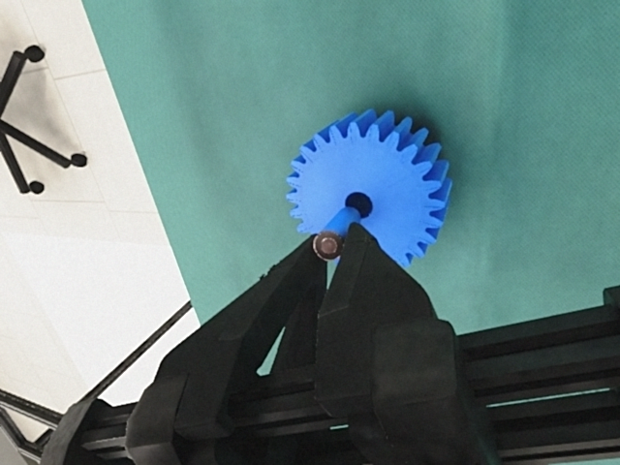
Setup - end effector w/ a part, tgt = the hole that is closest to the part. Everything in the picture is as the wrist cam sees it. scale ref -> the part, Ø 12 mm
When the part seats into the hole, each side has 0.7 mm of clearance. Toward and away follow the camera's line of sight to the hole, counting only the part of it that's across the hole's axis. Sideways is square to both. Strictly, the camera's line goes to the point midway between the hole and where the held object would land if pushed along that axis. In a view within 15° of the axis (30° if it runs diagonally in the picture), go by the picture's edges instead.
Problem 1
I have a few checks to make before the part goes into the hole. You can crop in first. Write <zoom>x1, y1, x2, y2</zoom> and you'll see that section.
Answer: <zoom>270, 150, 390, 270</zoom>
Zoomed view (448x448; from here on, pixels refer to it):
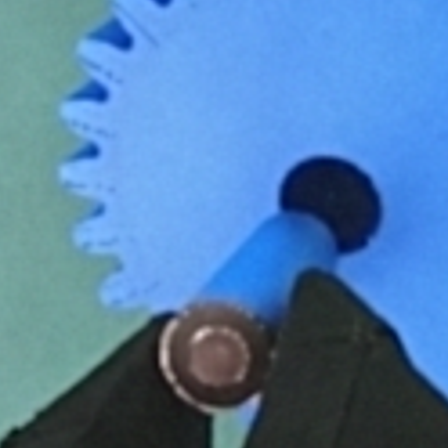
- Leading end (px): [293, 255]
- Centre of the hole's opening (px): [329, 205]
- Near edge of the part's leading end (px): [319, 219]
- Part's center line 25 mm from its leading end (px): [261, 298]
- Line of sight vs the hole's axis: 30°
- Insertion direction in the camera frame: [0.40, -0.46, 0.79]
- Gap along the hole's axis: 5 mm
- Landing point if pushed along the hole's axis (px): [306, 237]
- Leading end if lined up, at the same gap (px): [317, 222]

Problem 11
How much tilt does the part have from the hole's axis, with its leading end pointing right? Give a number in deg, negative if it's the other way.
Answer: 0

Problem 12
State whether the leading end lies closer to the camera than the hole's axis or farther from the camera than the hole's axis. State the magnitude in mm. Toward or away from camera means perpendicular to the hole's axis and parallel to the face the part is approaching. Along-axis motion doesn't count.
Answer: 6 mm farther

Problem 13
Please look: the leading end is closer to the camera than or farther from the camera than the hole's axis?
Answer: Farther

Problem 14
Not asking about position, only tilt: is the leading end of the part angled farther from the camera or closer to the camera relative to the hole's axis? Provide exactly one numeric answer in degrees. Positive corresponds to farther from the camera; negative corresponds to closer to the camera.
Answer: 18
